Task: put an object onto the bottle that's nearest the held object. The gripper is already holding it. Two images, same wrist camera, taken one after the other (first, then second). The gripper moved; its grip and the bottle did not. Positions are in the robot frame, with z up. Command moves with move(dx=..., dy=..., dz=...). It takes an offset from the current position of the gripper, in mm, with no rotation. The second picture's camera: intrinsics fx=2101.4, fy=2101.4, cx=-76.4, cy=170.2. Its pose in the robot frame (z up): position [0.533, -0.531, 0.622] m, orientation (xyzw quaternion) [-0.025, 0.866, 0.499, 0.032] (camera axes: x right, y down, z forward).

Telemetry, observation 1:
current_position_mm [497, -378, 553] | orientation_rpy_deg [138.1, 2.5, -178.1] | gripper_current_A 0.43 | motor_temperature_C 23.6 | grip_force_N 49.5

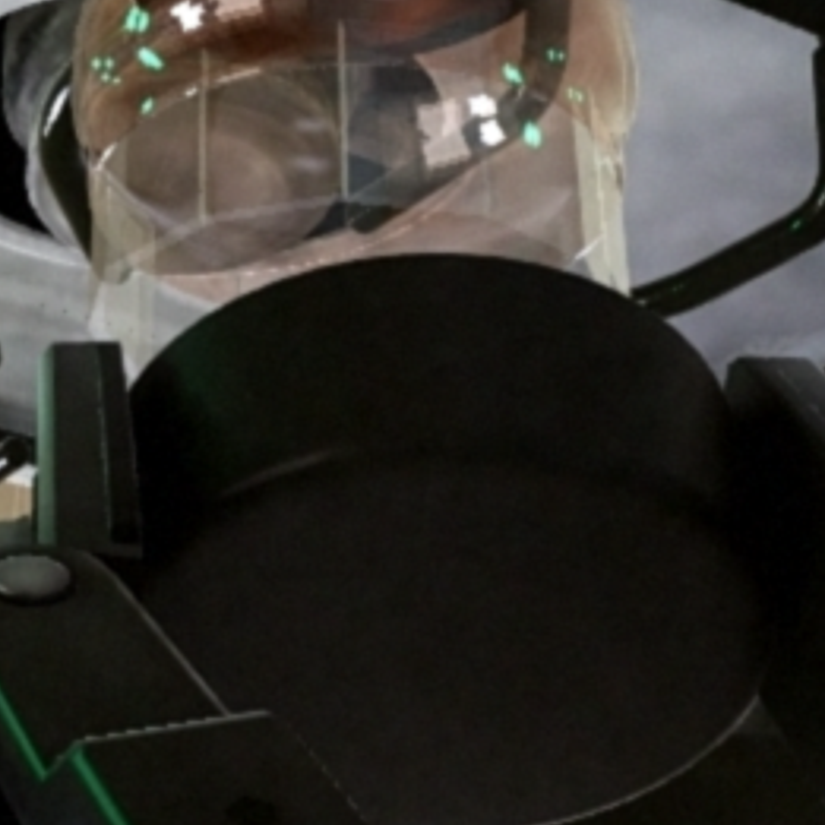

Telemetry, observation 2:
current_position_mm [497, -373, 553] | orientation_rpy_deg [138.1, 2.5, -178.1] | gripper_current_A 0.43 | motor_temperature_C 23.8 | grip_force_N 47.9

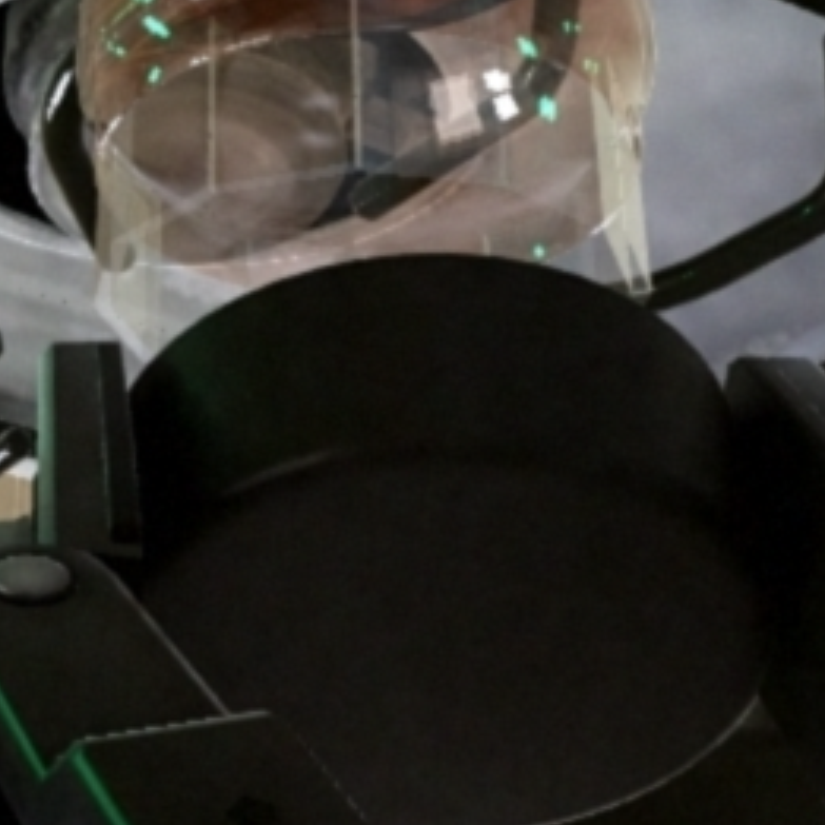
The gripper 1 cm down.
move(dx=0, dy=0, dz=-10)
